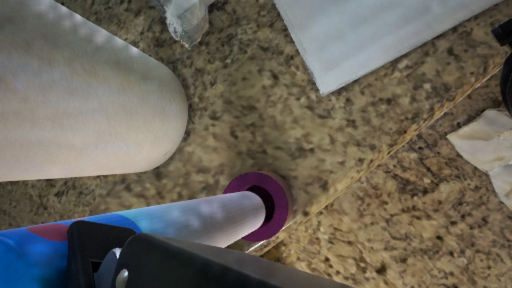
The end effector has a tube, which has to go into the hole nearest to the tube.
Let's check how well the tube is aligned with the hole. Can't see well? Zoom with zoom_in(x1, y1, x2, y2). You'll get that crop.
zoom_in(170, 140, 290, 260)
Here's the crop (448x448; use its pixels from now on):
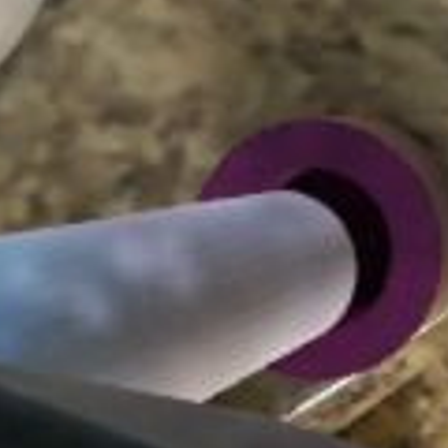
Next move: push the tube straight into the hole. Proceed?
Not yet. Swing the tube's back end 4° to the right, pivoting on its leading end. Then slide it straight in.
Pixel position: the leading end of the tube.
(286, 265)
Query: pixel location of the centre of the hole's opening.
(312, 249)
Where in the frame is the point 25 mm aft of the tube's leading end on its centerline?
(250, 280)
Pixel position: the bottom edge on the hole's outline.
(312, 331)
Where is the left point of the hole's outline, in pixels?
(234, 247)
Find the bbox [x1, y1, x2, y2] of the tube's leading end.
[216, 191, 357, 341]
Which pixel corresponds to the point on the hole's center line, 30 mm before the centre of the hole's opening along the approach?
(283, 266)
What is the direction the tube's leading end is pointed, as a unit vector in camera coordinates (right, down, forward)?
[0.28, 0.06, 0.96]
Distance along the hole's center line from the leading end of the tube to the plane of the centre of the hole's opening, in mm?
Can't tell exactly from nearly end-on: about 11 to 45 mm. A look from the side would help.
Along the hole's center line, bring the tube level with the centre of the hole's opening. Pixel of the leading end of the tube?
(311, 251)
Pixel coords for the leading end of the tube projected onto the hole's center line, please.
(287, 263)
